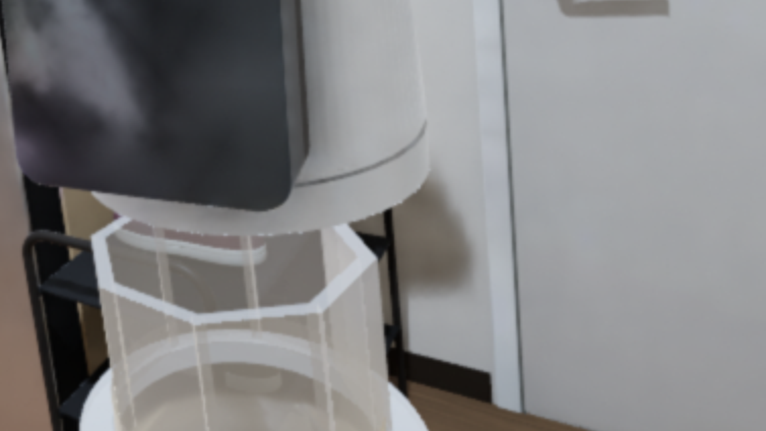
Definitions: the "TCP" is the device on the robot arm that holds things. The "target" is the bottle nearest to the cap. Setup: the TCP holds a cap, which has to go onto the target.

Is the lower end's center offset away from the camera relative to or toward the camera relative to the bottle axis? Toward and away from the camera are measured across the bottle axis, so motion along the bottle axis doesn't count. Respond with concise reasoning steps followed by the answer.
Lower end at (244, 161), bottle at (221, 245)
Gap along the axis ≈ 6.5 mm
Pushed straight on, it lands at (251, 223)
Its miss has a component of 22.1 px away from the camera
Scale that way ≈ 4.97 px/mm
Offset = 22.1 / 4.97 = 4.4 mm
=> away
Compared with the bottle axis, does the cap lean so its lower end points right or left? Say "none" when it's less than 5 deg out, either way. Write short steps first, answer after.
Lower end at (244, 161)
10 mm back along its center line: (232, 64)
If it were straight, that would be at (233, 63)
The difference has a component of 1.1 px left
At about 11.09 px/mm, that's 1.1 / 11.09 = 0.1 mm
Its top leans asin(0.1 / 10) = 1° that way, so its lower end points right
=> none
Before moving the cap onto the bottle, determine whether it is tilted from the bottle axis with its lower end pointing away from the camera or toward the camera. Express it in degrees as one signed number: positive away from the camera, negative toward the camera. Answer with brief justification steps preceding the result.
Lower end at (244, 161)
10 mm back along its center line: (232, 64)
If it were straight, that would be at (233, 63)
The difference has a component of 0.2 px toward the camera
At about 2.95 px/mm, that's 0.2 / 2.95 = 0.1 mm
Its top leans asin(0.1 / 10) = 1° that way, so its lower end points away from the camera
=> +1
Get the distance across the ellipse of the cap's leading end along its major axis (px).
342 px
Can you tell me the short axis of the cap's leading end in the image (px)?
133 px
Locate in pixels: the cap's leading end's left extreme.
(85, 170)
